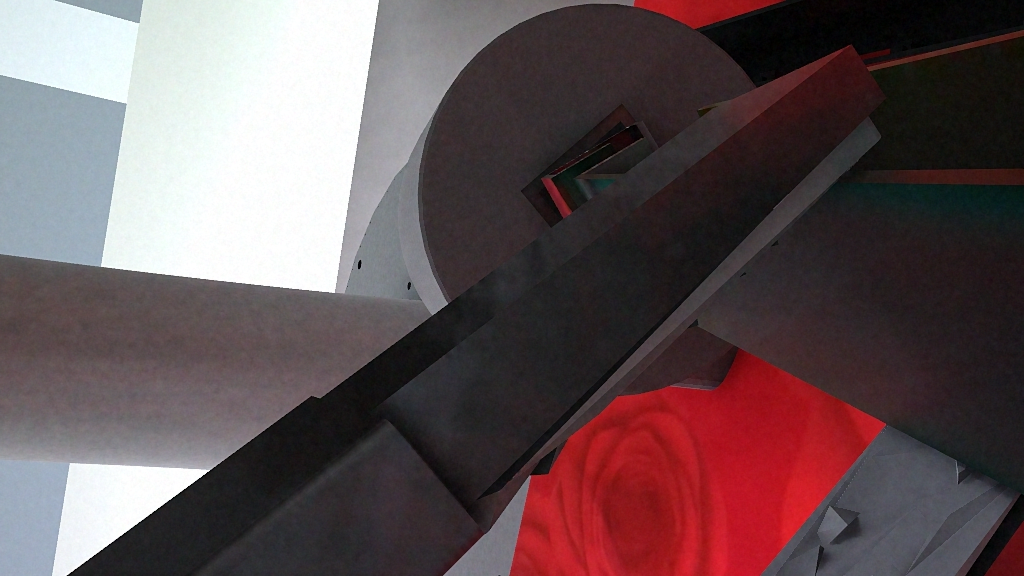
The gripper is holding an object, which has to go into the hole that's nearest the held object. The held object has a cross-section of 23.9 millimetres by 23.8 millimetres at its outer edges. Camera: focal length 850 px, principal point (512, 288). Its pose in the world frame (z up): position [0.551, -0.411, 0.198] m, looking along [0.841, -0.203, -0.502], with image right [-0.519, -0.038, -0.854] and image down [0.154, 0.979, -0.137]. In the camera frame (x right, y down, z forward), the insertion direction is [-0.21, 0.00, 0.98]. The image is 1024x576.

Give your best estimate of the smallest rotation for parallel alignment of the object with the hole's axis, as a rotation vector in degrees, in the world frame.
[2, -4, 8]
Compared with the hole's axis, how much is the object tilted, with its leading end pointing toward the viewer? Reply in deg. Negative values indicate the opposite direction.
-7
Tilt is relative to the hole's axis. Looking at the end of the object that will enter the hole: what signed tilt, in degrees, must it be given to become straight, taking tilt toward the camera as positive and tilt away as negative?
7°
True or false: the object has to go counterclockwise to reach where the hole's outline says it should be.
True.
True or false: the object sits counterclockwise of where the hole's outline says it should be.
False.
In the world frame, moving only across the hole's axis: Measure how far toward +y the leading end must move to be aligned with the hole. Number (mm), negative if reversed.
-0.2
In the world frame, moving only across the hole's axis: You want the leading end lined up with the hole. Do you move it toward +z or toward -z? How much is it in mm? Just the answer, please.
1.5 mm -z
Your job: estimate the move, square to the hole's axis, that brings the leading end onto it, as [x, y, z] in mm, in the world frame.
[-0.6, -0.2, -1.5]
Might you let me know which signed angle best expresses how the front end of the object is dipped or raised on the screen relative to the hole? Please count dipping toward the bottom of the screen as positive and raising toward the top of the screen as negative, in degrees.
-5°
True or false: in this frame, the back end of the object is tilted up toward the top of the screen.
False
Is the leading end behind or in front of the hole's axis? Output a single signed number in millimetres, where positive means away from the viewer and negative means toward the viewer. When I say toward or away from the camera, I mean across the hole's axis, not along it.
-1.6
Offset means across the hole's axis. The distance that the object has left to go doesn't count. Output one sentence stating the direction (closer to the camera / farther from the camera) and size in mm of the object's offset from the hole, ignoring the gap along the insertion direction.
The object is 1.6 mm closer to the camera.
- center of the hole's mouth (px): (615, 200)
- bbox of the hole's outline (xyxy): [538, 121, 689, 279]
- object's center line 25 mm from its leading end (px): (646, 201)
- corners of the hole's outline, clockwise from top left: (538, 192), (620, 121), (689, 207), (609, 279)
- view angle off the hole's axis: 20 deg
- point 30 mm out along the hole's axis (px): (667, 184)
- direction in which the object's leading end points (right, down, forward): [-0.12, -0.13, 0.98]
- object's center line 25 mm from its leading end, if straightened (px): (658, 184)
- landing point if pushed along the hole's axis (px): (608, 200)
